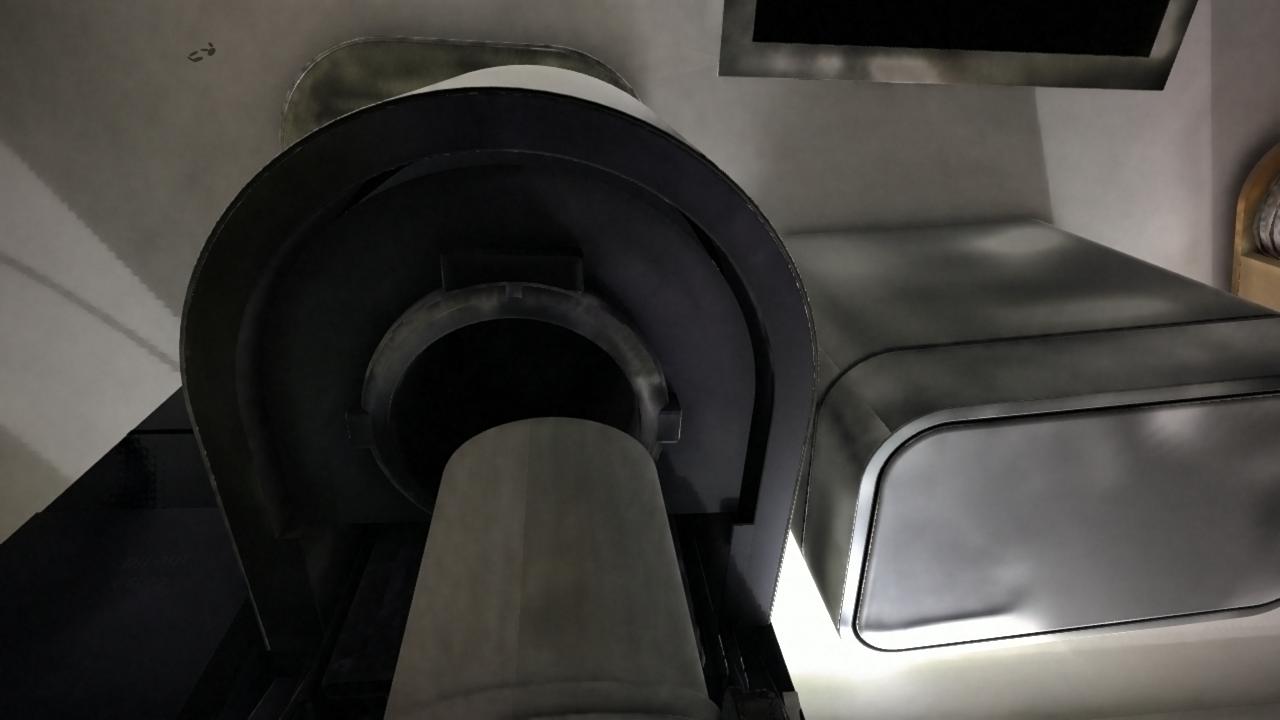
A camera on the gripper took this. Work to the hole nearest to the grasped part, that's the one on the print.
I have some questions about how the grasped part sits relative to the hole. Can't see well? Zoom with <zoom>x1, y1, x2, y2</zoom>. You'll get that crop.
<zoom>270, 150, 840, 720</zoom>
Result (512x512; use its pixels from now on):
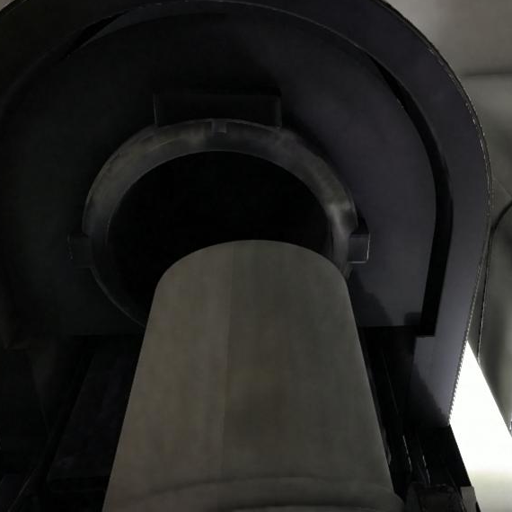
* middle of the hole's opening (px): [223, 252]
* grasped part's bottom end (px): [253, 296]
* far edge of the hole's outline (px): [218, 337]
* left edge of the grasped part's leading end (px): [155, 295]
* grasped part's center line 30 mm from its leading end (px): [253, 456]
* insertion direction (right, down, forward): [-0.10, -0.46, 0.88]
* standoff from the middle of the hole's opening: 10 mm
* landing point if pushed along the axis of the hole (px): [254, 267]

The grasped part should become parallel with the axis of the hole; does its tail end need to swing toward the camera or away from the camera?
toward

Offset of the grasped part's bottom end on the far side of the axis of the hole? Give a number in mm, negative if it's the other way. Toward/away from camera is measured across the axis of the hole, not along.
+3
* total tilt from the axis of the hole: 19°
